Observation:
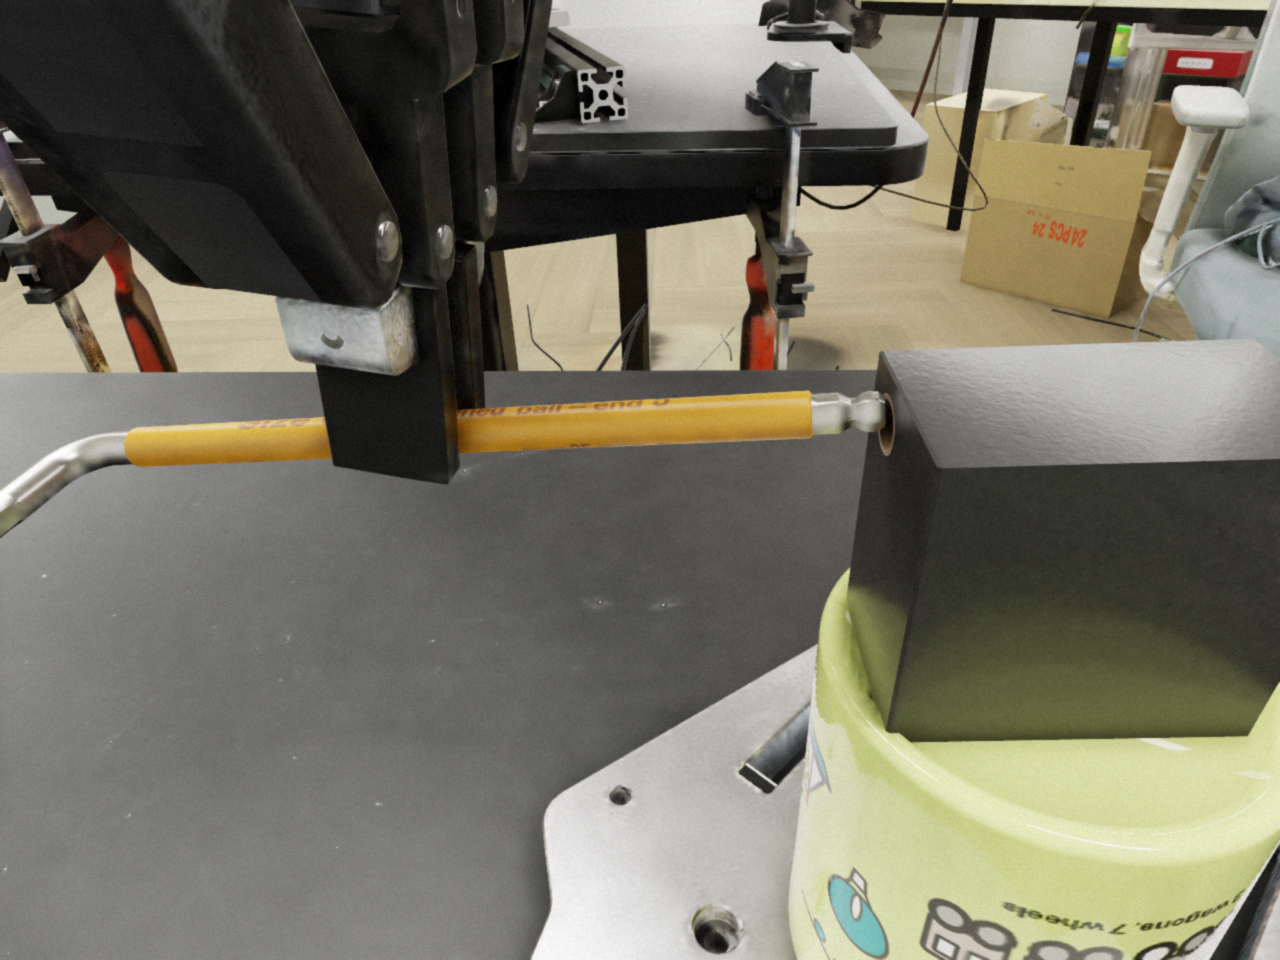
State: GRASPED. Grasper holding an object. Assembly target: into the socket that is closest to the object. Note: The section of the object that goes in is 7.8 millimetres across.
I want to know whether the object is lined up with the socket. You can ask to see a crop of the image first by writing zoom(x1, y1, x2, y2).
zoom(710, 320, 920, 530)
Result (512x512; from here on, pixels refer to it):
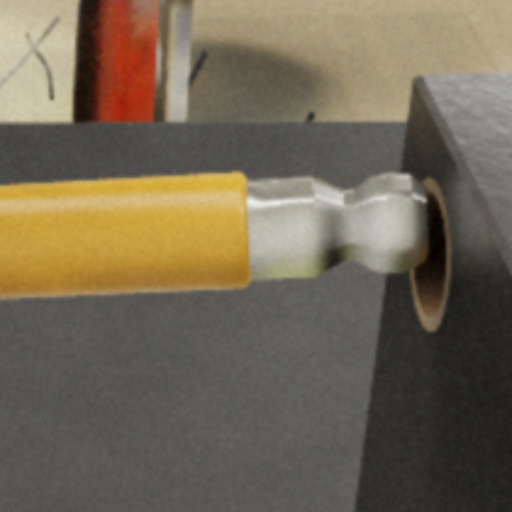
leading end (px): x=427, y=221
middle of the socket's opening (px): x=429, y=254
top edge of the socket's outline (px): x=428, y=190
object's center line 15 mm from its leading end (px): x=194, y=233
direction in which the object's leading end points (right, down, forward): [0.98, -0.04, -0.22]
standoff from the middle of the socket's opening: 0.9 mm
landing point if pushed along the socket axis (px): x=441, y=220
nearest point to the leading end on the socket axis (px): x=415, y=255
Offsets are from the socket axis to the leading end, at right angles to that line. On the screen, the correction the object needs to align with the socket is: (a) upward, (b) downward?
(b) downward
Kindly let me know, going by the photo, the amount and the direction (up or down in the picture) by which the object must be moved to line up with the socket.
Down, 2.2 mm
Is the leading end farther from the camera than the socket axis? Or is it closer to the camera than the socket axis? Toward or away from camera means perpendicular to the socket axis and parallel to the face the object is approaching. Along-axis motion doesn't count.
closer
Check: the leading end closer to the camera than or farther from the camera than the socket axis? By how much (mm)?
3.1 mm closer
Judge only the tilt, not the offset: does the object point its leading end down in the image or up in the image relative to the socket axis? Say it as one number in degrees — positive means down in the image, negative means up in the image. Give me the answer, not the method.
-1
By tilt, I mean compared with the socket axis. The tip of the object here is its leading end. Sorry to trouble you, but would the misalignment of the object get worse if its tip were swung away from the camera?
No
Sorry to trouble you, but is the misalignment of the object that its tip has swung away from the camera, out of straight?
No
